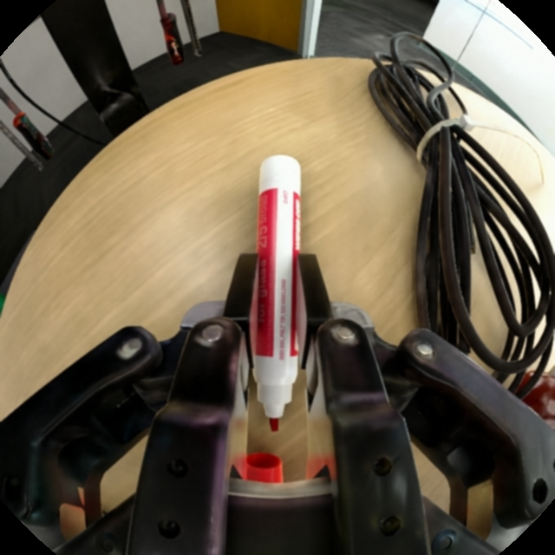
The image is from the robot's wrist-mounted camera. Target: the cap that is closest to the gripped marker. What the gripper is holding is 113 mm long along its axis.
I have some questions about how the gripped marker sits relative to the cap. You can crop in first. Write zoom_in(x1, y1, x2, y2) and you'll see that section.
zoom_in(190, 340, 360, 510)
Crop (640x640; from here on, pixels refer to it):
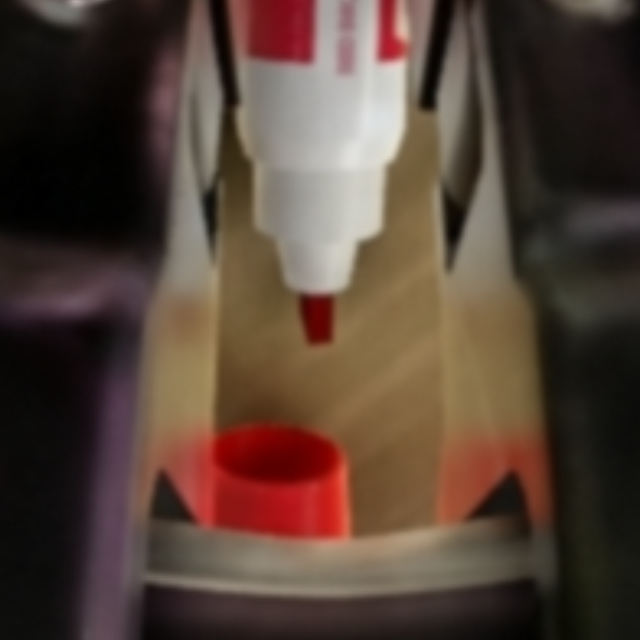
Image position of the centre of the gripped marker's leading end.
(317, 340)
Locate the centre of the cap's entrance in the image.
(273, 454)
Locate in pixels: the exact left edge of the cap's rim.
(209, 451)
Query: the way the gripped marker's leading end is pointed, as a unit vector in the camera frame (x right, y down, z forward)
[-0.02, 0.98, -0.20]
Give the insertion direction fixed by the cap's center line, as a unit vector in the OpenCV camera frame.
[-0.03, 0.97, -0.24]
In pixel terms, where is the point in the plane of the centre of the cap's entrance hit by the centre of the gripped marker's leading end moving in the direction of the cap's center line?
(314, 462)
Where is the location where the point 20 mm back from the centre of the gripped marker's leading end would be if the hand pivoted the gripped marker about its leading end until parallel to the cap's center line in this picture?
(322, 160)
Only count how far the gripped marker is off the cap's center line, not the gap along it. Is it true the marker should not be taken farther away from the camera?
No
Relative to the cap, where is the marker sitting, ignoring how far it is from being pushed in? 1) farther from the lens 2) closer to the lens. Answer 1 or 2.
2
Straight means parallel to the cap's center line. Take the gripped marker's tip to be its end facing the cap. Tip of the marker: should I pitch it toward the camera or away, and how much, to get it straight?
Toward, 3°
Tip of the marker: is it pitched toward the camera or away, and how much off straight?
Away, 3°
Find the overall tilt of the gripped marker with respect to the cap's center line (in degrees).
3
